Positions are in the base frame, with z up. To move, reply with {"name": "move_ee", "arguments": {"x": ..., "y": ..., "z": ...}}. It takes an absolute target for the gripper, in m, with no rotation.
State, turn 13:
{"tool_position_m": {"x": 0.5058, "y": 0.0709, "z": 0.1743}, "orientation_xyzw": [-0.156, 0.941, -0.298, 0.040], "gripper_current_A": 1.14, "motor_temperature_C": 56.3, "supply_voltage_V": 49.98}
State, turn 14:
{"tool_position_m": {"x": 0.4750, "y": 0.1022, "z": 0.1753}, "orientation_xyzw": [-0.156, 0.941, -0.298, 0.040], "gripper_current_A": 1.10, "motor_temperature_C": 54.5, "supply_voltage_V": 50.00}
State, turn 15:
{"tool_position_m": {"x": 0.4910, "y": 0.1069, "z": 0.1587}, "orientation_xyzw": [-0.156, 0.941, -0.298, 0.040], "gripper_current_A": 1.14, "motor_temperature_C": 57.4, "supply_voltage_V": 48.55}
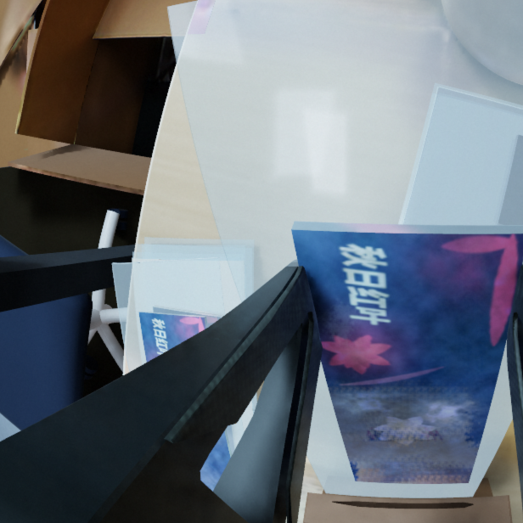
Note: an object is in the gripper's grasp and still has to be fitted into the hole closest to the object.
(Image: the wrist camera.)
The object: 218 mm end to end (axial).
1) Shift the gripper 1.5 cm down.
{"name": "move_ee", "arguments": {"x": 0.4910, "y": 0.1069, "z": 0.1437}}
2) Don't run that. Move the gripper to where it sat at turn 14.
{"name": "move_ee", "arguments": {"x": 0.4750, "y": 0.1022, "z": 0.1753}}
